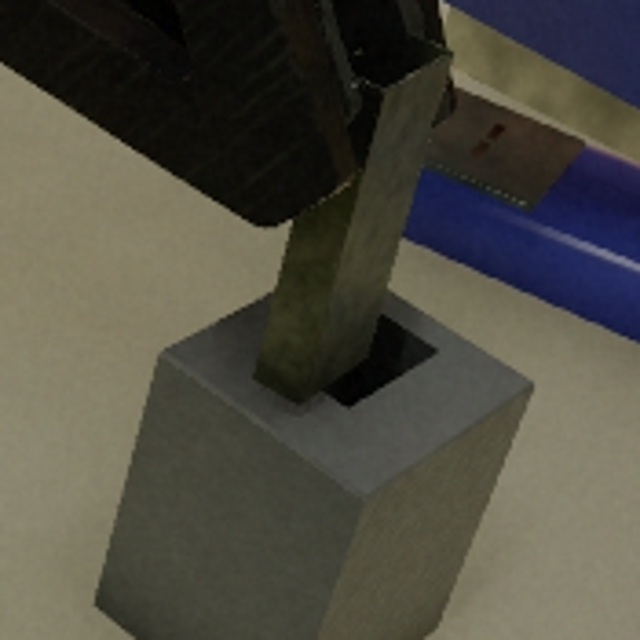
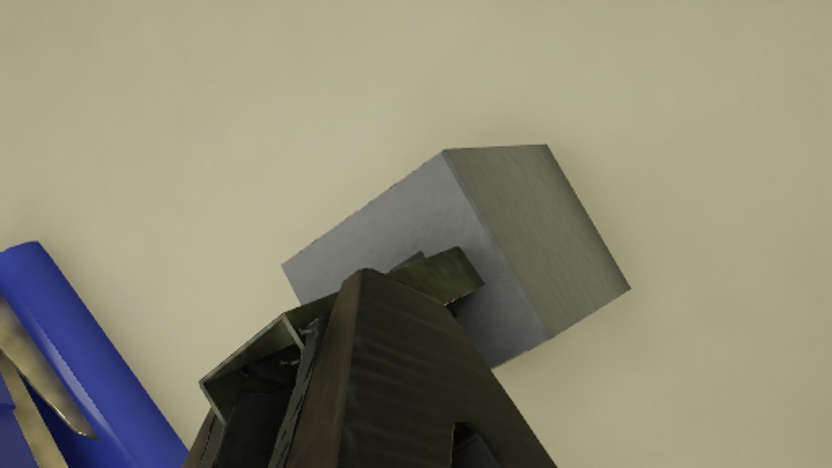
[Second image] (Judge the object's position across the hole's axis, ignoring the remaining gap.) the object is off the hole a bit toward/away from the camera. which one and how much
toward, 7.4 mm

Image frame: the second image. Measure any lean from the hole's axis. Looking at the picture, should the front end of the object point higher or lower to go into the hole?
lower

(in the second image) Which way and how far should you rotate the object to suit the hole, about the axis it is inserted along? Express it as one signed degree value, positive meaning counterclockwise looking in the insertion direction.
-4°

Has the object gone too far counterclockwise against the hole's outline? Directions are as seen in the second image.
Yes
